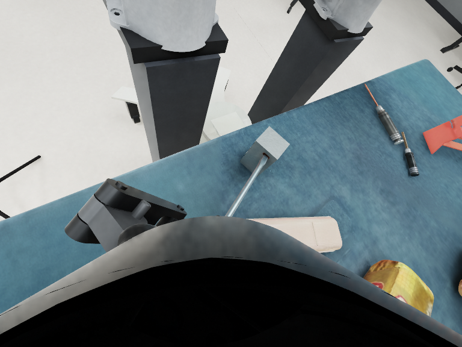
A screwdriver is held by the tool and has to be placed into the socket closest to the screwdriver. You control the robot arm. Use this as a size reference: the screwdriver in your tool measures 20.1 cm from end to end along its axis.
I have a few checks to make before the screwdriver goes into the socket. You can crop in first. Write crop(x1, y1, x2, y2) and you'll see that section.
crop(210, 120, 310, 220)
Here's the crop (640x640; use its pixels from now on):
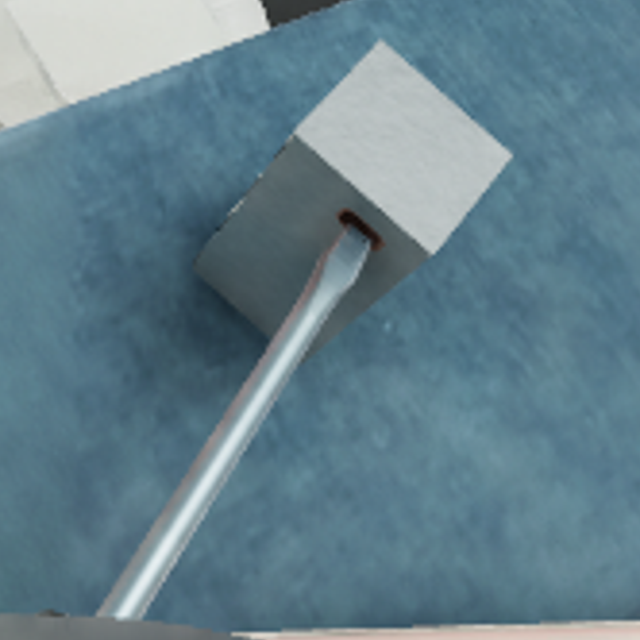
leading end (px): (359, 233)
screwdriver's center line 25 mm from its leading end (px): (309, 316)
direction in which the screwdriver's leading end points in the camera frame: [0.48, -0.66, 0.57]
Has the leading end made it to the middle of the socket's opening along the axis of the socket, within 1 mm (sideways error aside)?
yes
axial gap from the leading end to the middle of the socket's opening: 0.7 mm
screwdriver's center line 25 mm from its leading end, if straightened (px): (289, 315)
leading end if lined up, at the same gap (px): (358, 232)
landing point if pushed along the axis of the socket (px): (361, 231)
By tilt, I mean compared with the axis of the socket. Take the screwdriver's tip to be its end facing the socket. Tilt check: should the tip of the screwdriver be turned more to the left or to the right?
right
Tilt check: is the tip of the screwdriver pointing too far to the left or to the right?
left
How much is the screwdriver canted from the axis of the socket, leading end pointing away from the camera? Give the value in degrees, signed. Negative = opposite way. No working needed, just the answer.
+8
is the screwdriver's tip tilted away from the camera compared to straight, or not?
yes
